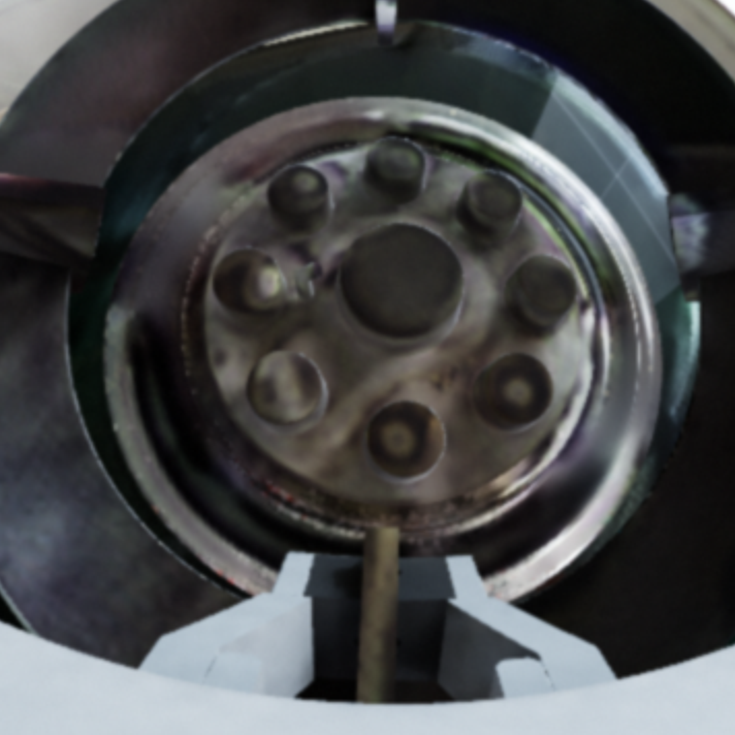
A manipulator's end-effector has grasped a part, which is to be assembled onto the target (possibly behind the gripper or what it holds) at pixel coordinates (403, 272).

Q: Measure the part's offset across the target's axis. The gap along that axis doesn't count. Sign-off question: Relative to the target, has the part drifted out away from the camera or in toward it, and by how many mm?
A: In toward the camera, 14 mm
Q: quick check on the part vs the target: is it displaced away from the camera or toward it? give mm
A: toward the camera, 14 mm
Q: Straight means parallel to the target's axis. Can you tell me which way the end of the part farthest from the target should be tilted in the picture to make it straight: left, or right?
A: Right
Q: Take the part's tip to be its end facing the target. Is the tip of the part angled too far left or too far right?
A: Too far right
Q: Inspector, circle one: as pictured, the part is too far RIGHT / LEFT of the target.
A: Left
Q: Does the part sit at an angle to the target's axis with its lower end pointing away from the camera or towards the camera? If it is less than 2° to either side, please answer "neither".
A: away
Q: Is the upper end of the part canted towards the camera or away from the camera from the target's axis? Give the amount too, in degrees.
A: towards, 7°
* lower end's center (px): (385,287)
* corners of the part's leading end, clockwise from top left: (51,285), (385,22), (716,296), (373,682)
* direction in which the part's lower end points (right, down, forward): [0.05, 0.28, 0.96]
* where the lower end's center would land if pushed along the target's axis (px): (381,307)
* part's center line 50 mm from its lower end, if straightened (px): (403,175)
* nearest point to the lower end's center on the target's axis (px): (408,249)
